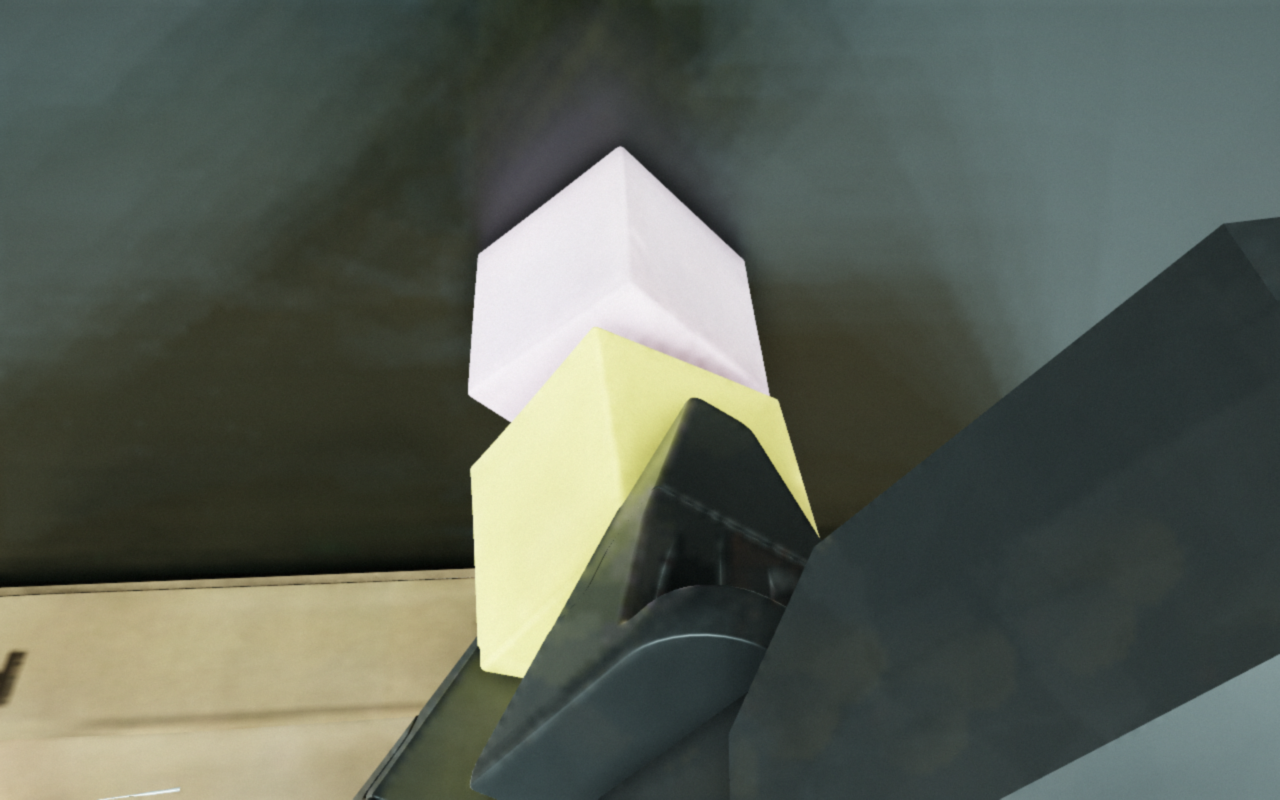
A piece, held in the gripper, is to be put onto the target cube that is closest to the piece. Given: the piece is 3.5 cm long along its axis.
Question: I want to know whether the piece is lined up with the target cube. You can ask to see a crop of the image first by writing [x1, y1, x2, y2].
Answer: [380, 70, 950, 640]
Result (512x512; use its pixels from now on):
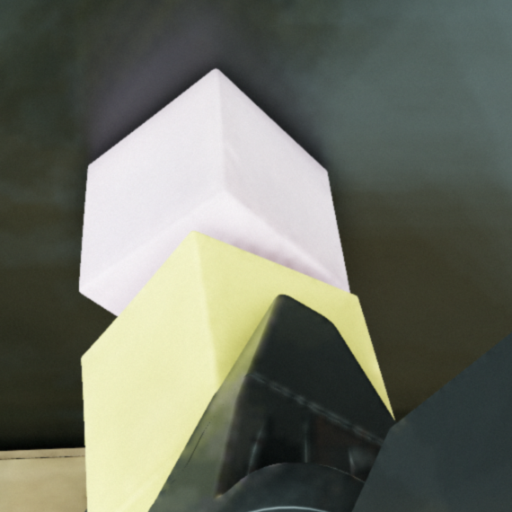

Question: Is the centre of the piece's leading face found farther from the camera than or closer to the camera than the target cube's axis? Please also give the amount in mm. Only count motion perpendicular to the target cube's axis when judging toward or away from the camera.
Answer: 2 mm closer

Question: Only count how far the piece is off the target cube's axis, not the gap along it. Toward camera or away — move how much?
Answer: 2 mm away from the camera.

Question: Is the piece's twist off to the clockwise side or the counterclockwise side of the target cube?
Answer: counterclockwise

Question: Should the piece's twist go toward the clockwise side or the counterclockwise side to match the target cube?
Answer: clockwise

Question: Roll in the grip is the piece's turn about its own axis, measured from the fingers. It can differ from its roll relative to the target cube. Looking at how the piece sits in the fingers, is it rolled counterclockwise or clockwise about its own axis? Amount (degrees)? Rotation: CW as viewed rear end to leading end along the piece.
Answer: 0°

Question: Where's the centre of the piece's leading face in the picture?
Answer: (218, 325)

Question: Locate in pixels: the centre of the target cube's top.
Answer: (216, 294)

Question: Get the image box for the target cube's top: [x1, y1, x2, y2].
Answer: [75, 189, 353, 379]

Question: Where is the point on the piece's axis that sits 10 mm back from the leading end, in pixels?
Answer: (225, 371)

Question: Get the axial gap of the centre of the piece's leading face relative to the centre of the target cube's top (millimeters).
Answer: 9

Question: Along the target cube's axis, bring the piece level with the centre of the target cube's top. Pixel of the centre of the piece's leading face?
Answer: (216, 287)

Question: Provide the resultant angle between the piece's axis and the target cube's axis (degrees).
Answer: 5
